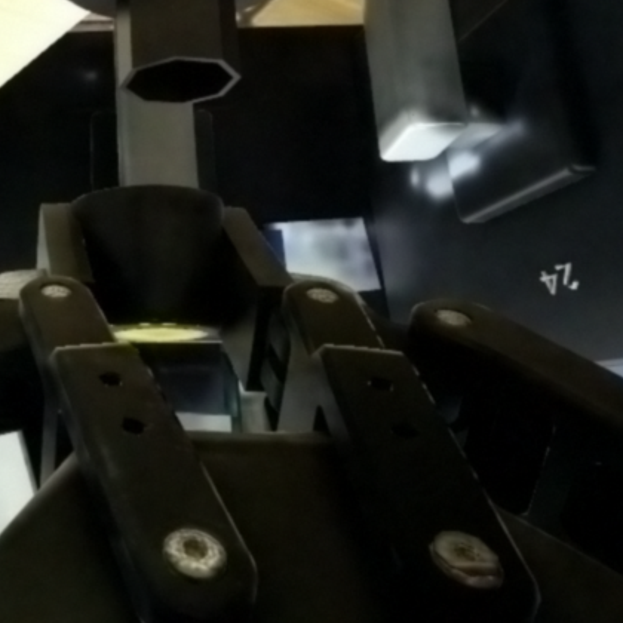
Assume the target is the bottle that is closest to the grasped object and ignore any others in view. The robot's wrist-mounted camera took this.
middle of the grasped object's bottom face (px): (144,207)
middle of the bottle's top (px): (179,82)
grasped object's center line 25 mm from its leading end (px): (149,327)
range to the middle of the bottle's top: 18.2 cm
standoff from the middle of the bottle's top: 28.7 mm
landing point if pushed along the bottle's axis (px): (139,81)
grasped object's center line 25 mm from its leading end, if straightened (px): (149,327)
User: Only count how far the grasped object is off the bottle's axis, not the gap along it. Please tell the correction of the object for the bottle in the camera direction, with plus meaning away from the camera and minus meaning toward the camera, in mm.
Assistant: +1.9 mm
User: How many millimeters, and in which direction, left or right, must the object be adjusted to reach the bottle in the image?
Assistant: 8.6 mm, right
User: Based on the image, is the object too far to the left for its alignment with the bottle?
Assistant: Yes
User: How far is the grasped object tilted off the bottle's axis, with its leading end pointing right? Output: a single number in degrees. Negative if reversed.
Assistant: 0
